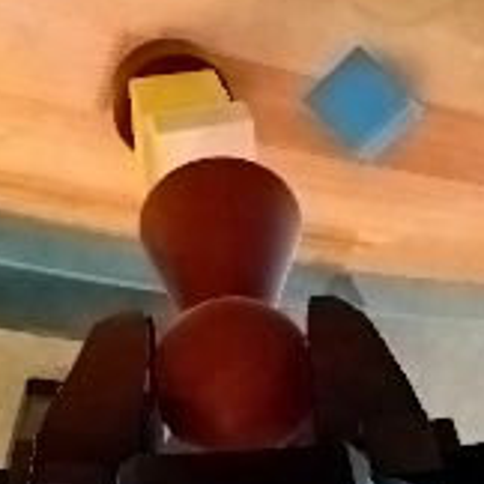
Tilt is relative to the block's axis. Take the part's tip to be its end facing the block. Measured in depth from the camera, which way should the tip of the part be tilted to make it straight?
Toward the camera
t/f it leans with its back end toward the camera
true
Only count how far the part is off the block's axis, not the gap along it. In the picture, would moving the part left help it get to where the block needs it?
No
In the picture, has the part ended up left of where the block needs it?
Yes
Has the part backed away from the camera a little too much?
No
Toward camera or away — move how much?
9.9 mm away from the camera.
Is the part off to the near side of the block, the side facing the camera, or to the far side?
near
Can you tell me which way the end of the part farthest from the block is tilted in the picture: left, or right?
Left
